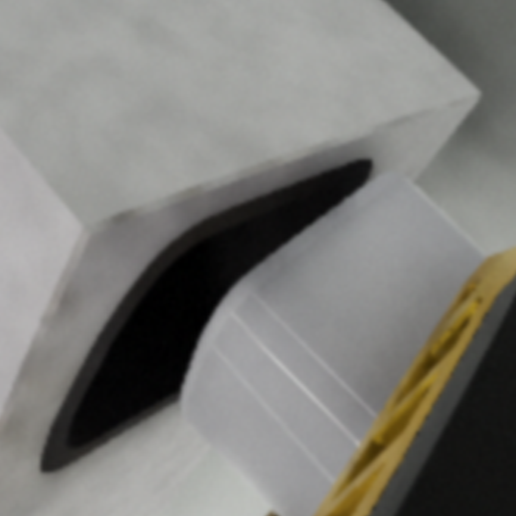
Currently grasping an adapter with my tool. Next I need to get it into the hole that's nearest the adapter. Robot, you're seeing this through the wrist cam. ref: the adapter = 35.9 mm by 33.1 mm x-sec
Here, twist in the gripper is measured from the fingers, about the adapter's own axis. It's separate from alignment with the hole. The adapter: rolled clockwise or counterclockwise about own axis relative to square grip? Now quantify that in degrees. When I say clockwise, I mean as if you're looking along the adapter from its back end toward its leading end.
counterclockwise, 15 degrees
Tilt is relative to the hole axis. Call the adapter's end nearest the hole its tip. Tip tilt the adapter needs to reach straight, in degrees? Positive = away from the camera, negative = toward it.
+2°
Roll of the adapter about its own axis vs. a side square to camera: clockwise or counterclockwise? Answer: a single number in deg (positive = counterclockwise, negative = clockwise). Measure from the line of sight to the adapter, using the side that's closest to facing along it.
-29
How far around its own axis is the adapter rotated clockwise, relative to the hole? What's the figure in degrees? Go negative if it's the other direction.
-20
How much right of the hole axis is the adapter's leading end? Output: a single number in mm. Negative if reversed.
+9.1
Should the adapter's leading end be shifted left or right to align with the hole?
left
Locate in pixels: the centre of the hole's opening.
(203, 319)
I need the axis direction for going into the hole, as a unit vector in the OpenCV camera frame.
[-0.68, -0.72, 0.11]
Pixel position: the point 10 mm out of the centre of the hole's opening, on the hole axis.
(257, 378)
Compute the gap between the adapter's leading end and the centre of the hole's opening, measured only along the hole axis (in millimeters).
4.0 mm
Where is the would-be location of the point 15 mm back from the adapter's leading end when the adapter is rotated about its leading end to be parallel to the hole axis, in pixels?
(361, 381)
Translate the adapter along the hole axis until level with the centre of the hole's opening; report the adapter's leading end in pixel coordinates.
(257, 269)
